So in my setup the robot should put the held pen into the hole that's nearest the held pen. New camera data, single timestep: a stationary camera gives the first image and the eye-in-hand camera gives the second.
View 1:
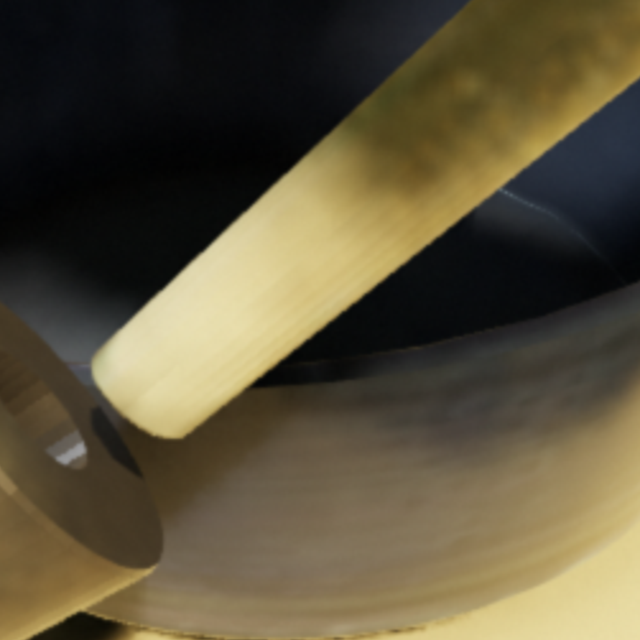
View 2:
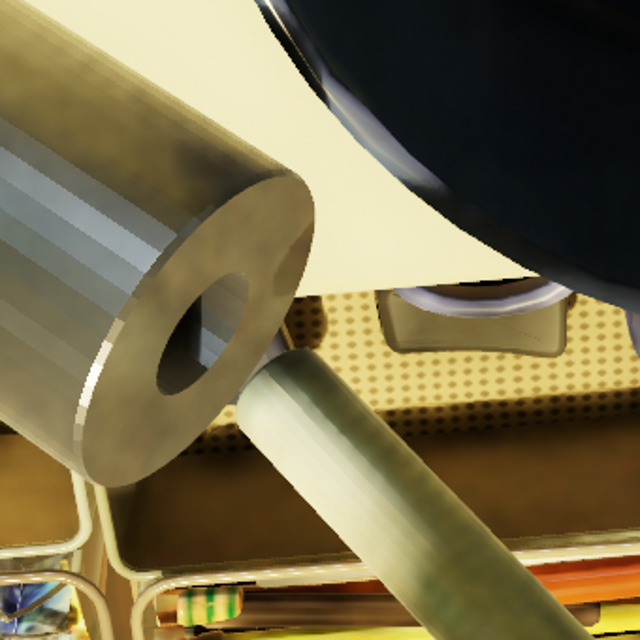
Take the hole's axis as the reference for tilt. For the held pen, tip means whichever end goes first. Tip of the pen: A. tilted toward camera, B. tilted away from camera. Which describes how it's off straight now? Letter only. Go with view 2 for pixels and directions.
B

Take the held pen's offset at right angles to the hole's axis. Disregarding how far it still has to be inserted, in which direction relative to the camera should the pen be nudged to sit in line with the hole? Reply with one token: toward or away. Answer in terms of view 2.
toward

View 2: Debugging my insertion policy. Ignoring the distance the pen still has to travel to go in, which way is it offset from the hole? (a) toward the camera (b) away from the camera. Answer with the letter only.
b

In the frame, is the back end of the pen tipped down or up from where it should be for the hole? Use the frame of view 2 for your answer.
down

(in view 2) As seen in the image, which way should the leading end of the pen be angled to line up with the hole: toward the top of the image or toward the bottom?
bottom

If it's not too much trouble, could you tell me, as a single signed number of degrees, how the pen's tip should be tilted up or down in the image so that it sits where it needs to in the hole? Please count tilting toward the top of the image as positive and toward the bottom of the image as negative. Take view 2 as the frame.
-11°
